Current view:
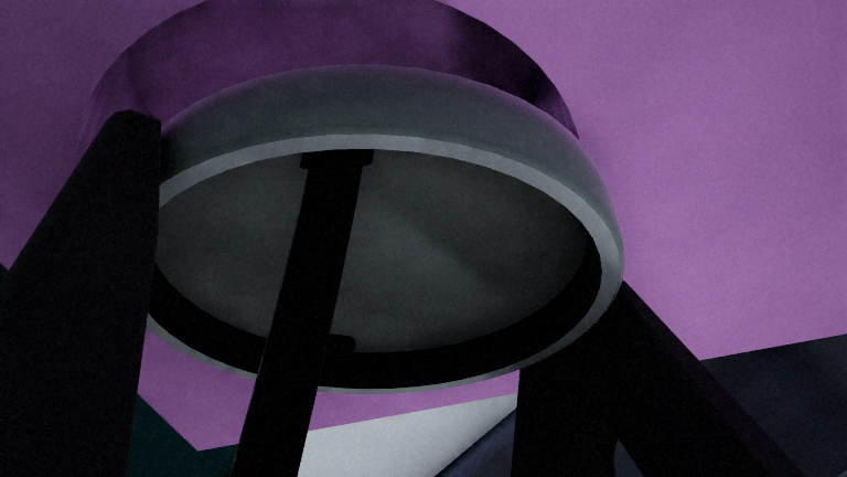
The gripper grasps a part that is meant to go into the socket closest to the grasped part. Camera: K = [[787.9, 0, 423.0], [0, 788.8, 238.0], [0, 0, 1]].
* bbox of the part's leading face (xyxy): [136, 52, 597, 325]
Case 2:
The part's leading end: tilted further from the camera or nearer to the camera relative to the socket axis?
nearer
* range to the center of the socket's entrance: 8.7 cm
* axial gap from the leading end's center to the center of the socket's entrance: 5.6 mm
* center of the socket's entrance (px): (336, 204)
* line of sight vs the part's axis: 55°
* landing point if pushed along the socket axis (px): (370, 183)
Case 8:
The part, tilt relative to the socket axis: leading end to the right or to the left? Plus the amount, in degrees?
1° right
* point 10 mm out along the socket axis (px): (334, 274)
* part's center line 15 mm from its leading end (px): (368, 355)
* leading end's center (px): (371, 220)
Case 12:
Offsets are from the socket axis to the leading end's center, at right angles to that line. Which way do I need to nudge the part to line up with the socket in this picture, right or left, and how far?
Left, 3.6 mm
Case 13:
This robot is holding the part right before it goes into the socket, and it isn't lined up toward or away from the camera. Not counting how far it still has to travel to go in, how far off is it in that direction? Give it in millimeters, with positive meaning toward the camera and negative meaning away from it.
+3.4 mm
